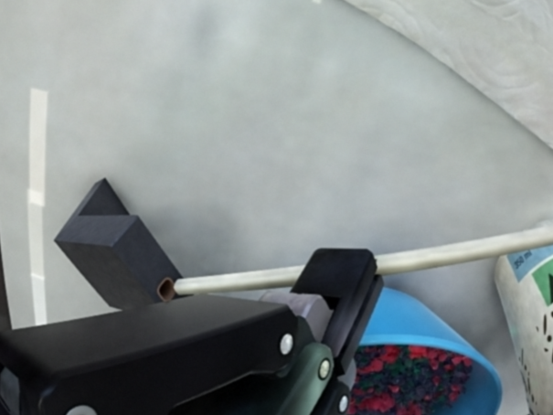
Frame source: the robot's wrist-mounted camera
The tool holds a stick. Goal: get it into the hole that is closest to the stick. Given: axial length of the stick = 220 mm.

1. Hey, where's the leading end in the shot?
[177, 287]
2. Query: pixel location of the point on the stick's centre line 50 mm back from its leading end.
[289, 277]
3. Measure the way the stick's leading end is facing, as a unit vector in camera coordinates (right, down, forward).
[-0.79, 0.20, 0.57]
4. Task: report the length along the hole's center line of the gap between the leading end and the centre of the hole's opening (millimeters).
3 mm
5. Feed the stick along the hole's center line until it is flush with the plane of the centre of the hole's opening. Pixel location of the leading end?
[172, 286]
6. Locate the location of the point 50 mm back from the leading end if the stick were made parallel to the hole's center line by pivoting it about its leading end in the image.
[279, 301]
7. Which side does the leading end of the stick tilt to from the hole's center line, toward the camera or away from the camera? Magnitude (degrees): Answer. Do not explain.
toward, 6°
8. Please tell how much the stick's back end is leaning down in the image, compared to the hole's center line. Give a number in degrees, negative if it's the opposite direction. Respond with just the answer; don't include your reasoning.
-10
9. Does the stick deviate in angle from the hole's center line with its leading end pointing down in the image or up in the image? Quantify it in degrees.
down, 10°
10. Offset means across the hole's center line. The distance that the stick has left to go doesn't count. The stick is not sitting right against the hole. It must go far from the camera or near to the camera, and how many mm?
Near to the camera, by 3 mm.
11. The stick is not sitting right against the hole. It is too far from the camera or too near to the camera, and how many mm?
Too far from the camera, by 3 mm.
